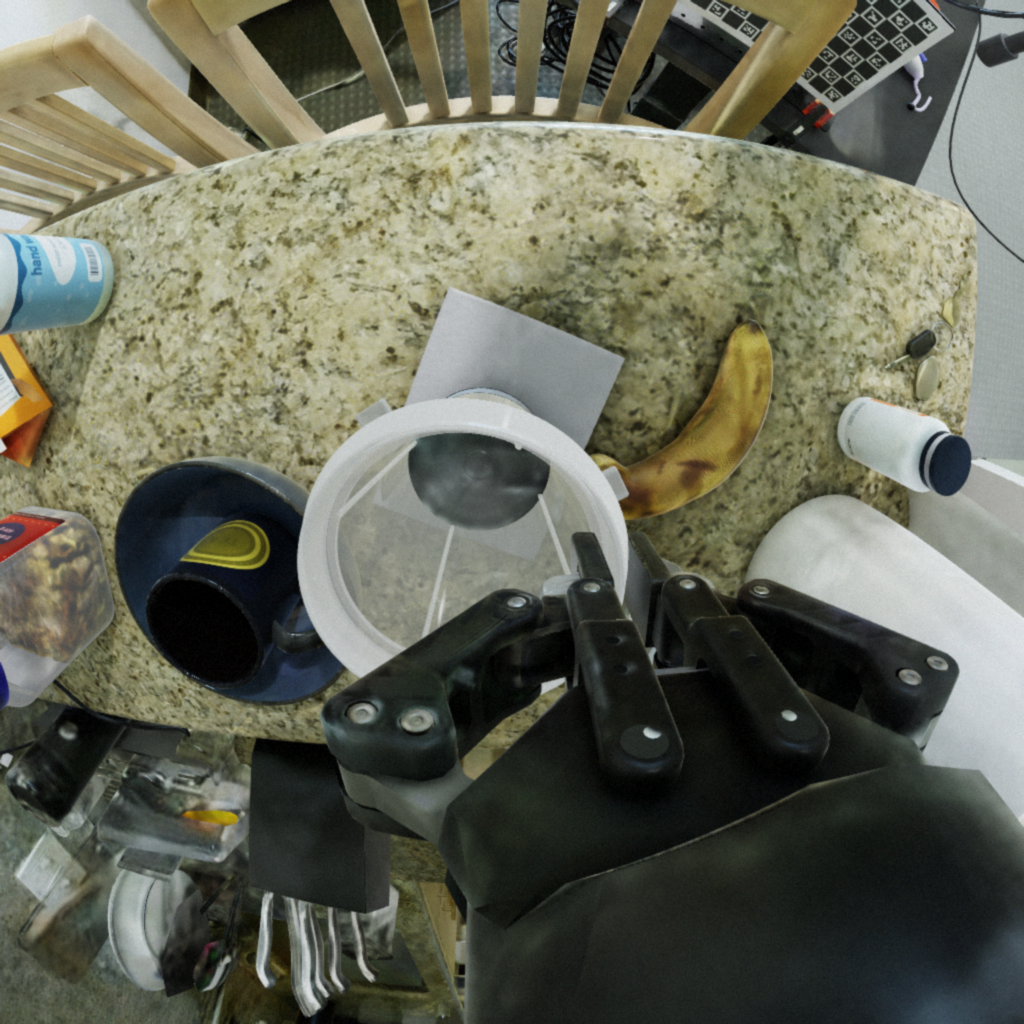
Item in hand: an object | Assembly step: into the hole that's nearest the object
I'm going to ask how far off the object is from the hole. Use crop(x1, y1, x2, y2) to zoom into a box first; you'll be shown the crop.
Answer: crop(340, 310, 690, 660)
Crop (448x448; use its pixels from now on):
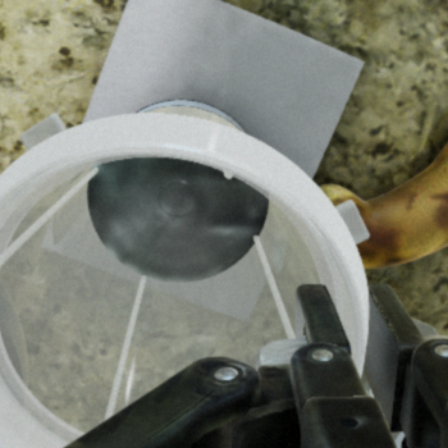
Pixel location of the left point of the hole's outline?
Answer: (100, 180)
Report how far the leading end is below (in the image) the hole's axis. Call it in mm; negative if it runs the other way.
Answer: -4.7
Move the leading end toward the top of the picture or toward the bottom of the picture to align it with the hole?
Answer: Down
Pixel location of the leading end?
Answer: (181, 178)
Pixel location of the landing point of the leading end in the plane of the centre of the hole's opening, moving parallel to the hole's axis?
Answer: (182, 170)
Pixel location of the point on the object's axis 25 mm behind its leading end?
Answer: (178, 193)
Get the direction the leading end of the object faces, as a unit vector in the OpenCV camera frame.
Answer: [-0.01, -0.37, 0.93]
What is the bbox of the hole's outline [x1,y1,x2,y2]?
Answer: [100, 99, 261, 255]
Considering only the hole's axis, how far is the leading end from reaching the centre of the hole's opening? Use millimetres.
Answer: Can't tell exactly when looking along the axis: about 0 to 29 mm. A look from the side would help.
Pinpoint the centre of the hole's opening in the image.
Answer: (180, 179)
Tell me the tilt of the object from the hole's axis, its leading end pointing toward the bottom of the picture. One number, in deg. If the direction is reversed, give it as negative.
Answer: -1
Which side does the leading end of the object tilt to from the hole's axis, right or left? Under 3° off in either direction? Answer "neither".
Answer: neither
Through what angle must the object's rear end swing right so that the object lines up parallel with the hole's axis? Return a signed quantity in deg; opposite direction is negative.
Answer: 0
